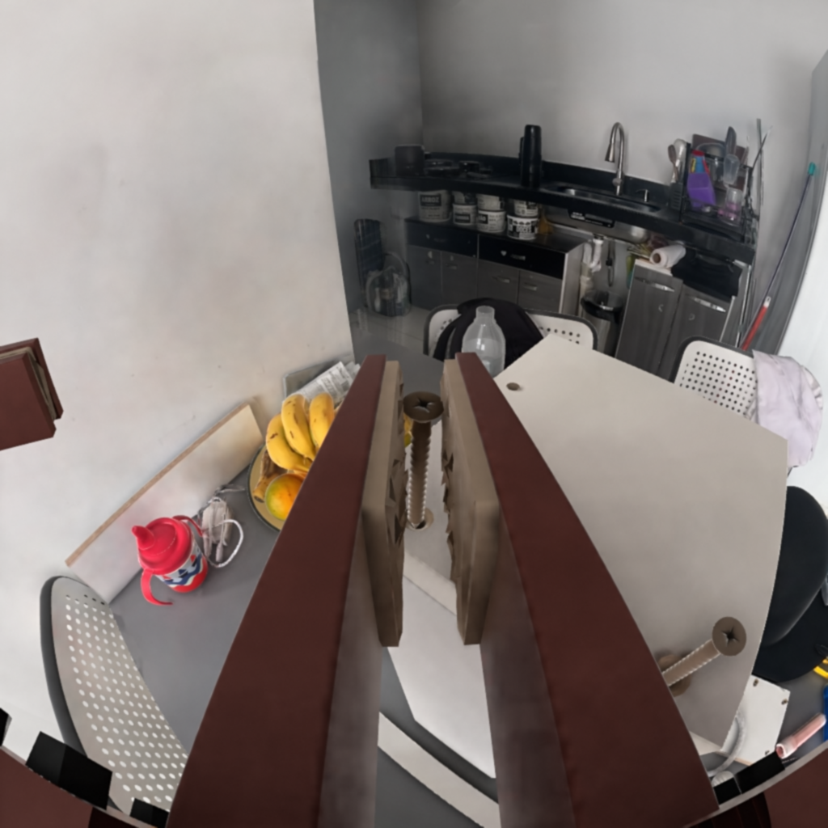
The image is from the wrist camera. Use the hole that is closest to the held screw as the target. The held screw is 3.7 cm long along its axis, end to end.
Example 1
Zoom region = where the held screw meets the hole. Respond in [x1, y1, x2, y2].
[330, 430, 530, 630]
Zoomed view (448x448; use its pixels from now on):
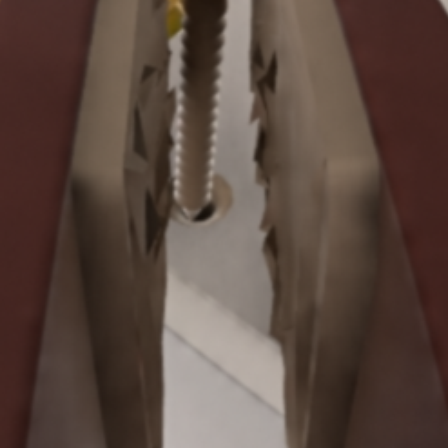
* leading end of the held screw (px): [190, 222]
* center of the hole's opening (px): [197, 197]
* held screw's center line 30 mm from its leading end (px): [204, 6]
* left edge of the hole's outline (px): [167, 200]
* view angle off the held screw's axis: 34°
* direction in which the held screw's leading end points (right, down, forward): [-0.04, 0.77, 0.64]
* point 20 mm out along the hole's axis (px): [188, 70]
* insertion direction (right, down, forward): [0.05, 0.77, 0.64]
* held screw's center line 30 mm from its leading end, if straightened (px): [172, 5]
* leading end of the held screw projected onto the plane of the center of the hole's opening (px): [192, 237]

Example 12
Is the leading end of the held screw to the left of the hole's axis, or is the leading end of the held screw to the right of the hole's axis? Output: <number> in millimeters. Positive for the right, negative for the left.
-1

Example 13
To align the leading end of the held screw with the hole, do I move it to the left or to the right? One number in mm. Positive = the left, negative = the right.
-1

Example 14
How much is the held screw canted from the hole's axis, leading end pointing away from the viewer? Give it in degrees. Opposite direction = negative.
1

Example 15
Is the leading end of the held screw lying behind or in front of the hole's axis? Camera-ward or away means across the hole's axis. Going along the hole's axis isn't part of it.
in front

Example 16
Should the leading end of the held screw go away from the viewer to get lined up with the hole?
yes
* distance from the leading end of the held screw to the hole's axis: 5 mm
